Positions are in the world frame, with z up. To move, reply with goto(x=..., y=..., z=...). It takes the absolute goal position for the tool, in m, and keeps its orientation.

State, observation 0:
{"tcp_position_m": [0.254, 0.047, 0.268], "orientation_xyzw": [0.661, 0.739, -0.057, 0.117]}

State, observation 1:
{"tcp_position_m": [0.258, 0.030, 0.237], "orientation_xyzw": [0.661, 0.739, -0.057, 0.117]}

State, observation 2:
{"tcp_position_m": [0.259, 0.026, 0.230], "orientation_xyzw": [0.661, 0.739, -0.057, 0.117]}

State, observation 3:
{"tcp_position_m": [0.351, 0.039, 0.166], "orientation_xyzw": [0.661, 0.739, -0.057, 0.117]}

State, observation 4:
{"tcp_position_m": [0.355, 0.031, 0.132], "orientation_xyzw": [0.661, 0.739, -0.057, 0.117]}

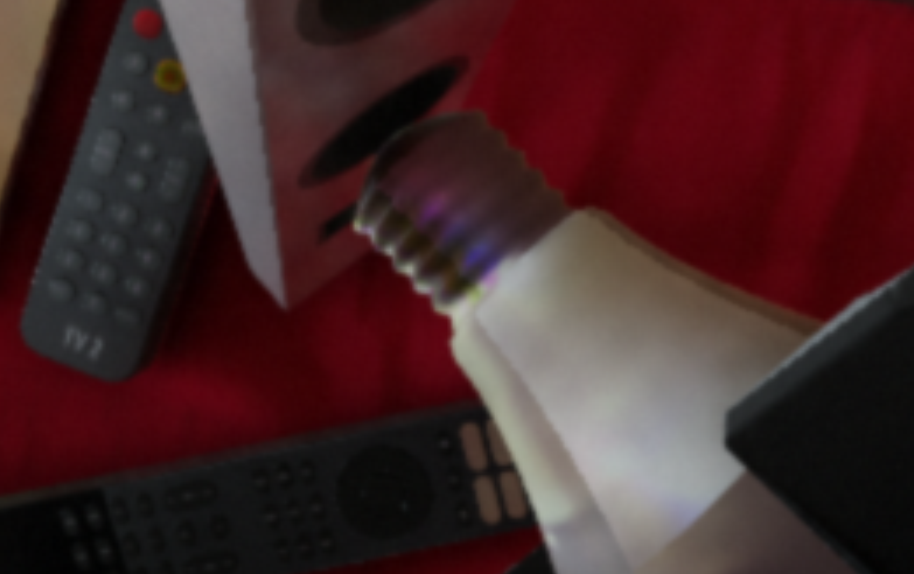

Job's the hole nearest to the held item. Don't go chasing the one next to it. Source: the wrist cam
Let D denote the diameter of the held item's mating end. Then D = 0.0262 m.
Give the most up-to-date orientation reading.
[0.661, 0.739, -0.057, 0.117]

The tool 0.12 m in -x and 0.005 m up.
goto(x=0.235, y=0.031, z=0.137)
